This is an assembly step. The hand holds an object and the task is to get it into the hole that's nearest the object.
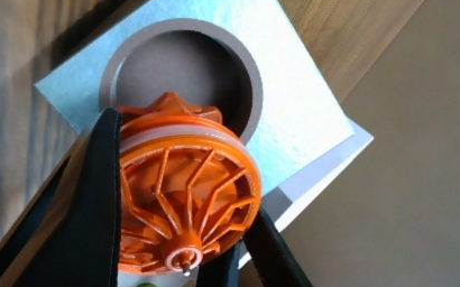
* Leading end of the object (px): (162, 157)
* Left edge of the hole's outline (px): (111, 114)
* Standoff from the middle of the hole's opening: 14.1 mm
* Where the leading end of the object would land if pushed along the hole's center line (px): (161, 140)
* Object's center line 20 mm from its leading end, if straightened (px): (164, 192)
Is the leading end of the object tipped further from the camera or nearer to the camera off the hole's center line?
Nearer
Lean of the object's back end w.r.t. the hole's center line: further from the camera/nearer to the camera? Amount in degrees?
13 degrees further
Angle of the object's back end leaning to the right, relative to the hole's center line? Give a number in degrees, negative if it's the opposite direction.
5
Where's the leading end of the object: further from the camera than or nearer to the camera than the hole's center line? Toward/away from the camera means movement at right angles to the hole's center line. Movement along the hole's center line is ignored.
Further
